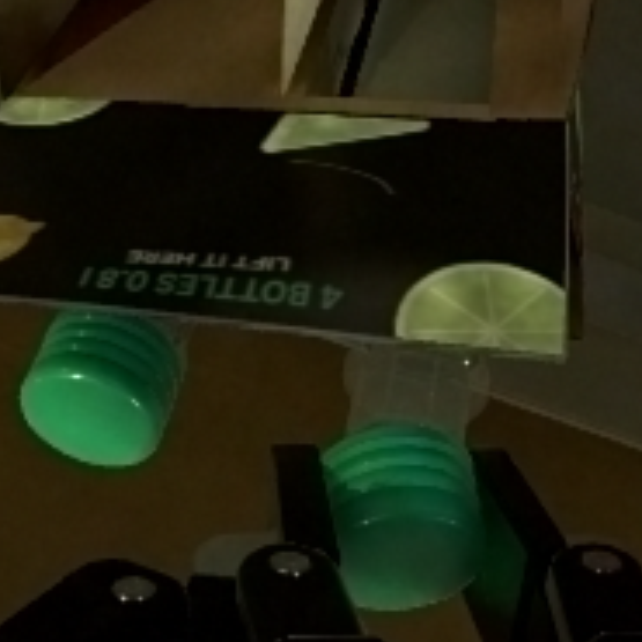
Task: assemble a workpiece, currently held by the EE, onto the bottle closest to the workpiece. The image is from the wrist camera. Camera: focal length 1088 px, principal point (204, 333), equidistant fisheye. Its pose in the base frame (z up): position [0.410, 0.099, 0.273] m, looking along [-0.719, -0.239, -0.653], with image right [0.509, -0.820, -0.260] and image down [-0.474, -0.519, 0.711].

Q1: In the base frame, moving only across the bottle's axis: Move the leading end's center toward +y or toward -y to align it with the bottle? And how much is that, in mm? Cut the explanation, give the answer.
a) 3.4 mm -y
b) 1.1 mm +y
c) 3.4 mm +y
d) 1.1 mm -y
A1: a

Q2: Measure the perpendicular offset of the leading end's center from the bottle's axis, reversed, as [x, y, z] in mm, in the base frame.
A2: [-3.1, -3.4, 0.0]

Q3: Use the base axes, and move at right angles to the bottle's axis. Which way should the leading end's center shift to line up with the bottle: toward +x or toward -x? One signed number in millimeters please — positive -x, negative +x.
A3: 3.1

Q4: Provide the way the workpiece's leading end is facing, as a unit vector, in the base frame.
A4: [-0.19, 0.17, -0.97]

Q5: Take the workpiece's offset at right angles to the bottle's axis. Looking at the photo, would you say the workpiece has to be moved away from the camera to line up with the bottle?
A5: Yes

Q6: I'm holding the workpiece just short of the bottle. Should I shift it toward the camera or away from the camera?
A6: I should shift it away from the camera.

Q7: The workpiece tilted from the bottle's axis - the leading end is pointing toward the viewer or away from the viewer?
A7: away

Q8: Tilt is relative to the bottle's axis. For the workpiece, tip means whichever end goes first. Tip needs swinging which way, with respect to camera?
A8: Toward the camera.
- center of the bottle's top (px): (403, 452)
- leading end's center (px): (391, 477)
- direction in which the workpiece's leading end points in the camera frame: [0.01, -0.69, 0.73]
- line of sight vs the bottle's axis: 53 degrees
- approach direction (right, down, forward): [0.26, -0.71, 0.65]
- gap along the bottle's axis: 8.6 mm
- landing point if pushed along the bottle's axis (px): (399, 434)
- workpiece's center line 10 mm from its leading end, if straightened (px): (380, 530)
